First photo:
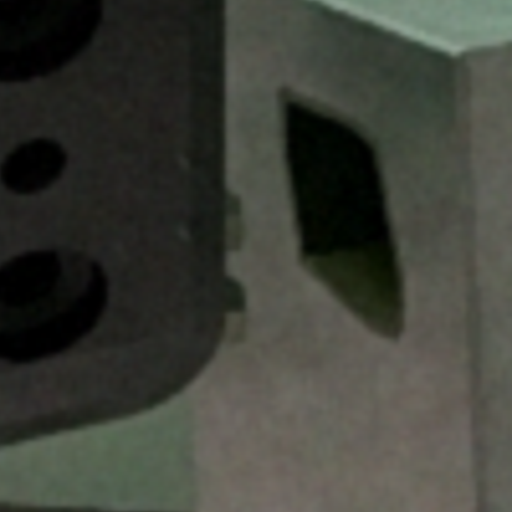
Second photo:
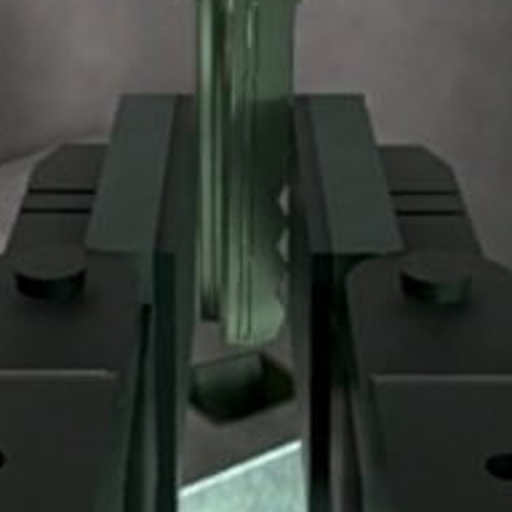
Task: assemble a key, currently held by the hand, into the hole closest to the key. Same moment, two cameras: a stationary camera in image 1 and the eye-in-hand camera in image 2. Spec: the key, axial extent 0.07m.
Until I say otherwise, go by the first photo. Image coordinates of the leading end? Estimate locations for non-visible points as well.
(244, 259)
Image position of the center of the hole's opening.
(341, 214)
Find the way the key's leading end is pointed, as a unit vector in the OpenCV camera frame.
[0.95, -0.04, 0.31]
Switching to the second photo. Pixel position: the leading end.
(237, 331)
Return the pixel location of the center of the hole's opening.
(236, 385)
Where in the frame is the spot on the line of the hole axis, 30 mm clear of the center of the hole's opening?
(190, 116)
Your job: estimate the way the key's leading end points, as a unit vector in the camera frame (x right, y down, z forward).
[0.00, 0.92, 0.38]
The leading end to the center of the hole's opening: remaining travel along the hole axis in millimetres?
4.5 mm
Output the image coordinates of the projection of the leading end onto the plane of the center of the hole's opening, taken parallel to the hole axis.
(243, 369)
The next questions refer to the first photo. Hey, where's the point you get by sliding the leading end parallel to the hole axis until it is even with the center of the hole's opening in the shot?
(326, 242)
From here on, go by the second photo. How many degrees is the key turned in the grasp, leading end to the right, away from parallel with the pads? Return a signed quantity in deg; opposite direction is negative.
-0.7
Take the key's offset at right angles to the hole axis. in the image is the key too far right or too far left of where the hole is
too far right
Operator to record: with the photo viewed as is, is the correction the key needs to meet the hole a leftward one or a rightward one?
Leftward
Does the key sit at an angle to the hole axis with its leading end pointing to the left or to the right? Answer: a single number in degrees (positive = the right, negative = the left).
-8.5
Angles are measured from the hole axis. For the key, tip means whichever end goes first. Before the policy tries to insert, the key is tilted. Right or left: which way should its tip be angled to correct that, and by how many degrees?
Right, 8.5 degrees
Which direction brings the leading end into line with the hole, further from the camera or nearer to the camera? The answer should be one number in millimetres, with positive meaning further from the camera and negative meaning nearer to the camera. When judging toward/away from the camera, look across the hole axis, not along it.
-2.2
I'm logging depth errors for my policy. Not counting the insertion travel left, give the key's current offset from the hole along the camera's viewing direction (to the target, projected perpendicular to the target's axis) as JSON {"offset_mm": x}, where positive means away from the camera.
{"offset_mm": 2.2}
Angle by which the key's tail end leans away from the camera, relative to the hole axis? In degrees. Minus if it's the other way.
-1.4
